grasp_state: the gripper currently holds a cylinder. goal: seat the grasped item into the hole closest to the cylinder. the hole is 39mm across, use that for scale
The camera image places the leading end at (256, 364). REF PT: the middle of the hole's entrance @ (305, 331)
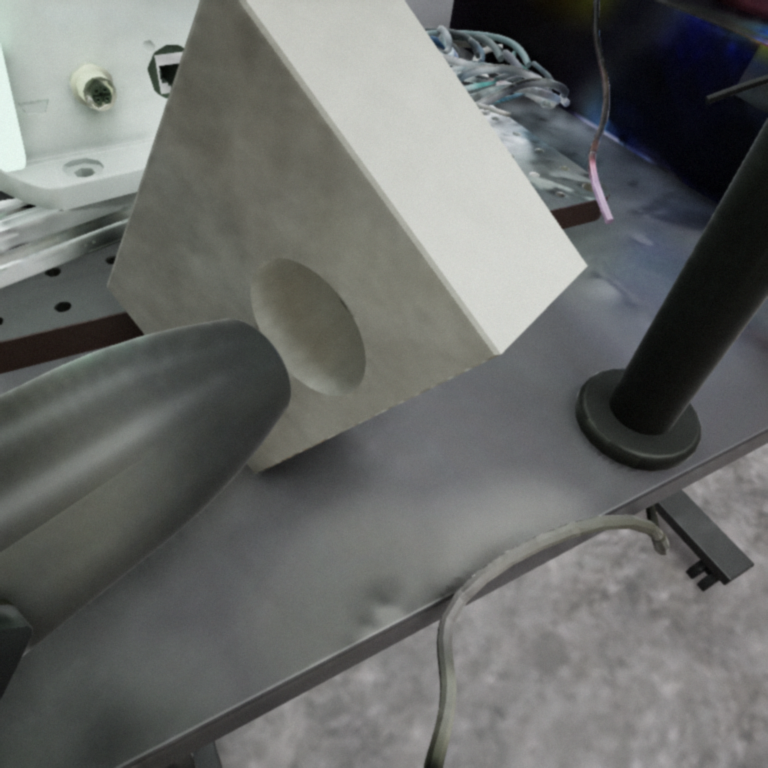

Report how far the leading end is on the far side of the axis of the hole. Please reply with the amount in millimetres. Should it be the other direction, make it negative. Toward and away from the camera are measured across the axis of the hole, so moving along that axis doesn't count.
0
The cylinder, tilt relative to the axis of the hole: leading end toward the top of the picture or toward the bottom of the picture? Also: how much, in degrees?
down, 2°
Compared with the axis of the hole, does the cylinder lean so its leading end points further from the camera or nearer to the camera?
further
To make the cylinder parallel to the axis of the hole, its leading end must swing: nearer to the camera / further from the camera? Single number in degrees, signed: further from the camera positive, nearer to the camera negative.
-3
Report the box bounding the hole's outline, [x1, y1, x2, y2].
[250, 258, 365, 395]
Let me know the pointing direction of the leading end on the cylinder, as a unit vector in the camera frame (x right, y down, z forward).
[0.60, -0.49, 0.63]
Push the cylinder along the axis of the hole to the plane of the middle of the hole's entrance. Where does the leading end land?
(305, 331)
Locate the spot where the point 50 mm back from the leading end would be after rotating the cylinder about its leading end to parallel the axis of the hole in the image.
(54, 504)
